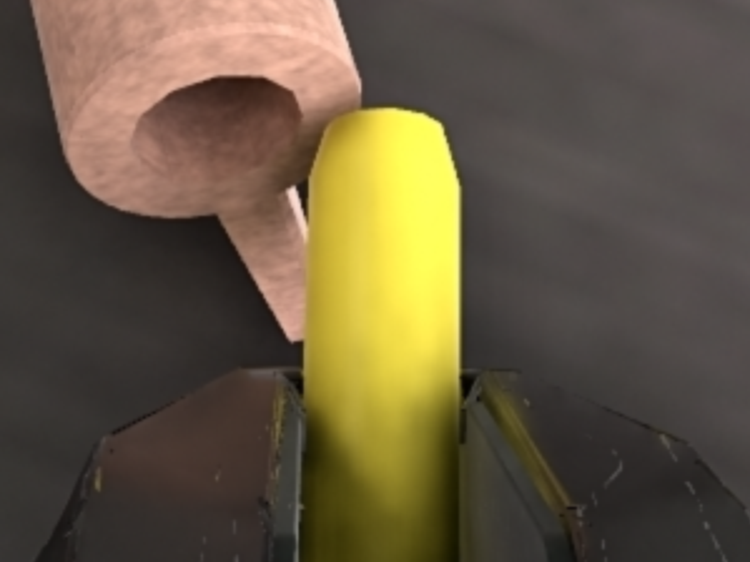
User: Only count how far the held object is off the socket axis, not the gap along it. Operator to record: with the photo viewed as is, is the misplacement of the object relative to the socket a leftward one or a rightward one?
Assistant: Rightward
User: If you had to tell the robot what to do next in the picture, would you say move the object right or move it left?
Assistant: I'd say move it left.
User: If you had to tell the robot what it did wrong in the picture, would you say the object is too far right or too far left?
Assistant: I'd say it's too far right.
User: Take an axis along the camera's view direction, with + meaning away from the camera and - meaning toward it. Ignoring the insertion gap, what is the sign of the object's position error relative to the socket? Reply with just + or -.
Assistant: +
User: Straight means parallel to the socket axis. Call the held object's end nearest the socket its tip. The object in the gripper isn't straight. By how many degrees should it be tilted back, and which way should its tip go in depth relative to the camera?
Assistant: 10.7°, tip away from the camera
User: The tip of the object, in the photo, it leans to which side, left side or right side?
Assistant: right
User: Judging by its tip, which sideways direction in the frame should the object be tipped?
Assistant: Left
